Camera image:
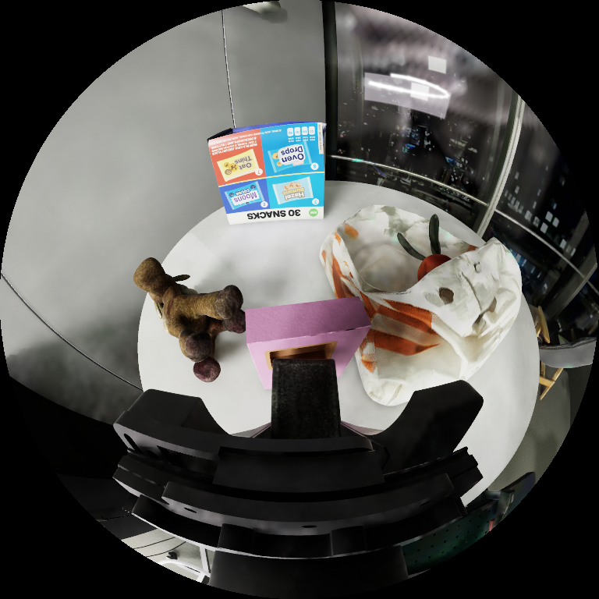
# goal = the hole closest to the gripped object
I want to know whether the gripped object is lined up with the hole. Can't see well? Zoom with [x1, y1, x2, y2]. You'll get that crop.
[220, 290, 370, 440]
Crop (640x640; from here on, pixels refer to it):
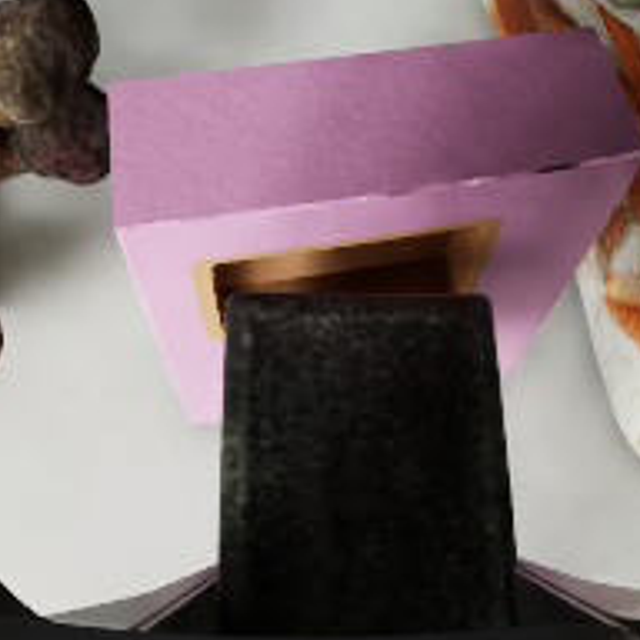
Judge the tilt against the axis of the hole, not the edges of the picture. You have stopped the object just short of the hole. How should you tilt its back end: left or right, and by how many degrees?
Right, 9°
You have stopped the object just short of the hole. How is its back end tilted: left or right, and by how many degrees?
Left, 9°
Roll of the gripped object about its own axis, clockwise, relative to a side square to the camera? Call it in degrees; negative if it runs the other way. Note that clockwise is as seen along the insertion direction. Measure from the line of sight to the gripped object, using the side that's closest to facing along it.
6
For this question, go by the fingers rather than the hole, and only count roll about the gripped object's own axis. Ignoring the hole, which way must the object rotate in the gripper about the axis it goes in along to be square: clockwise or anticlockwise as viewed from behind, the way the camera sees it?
anticlockwise
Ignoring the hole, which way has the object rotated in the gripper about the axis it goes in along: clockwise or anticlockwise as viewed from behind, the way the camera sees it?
clockwise
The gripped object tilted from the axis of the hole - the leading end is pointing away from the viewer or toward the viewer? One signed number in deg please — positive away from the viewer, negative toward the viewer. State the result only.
1
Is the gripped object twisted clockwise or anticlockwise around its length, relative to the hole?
clockwise
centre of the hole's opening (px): [345, 285]
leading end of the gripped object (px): [353, 322]
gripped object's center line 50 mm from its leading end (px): [360, 582]
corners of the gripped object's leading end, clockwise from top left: [227, 286], [492, 289], [457, 349], [231, 347]
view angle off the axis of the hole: 67°
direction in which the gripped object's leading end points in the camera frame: [-0.02, -0.76, 0.64]
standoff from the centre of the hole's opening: 7.8 mm
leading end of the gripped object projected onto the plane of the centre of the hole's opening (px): [345, 286]
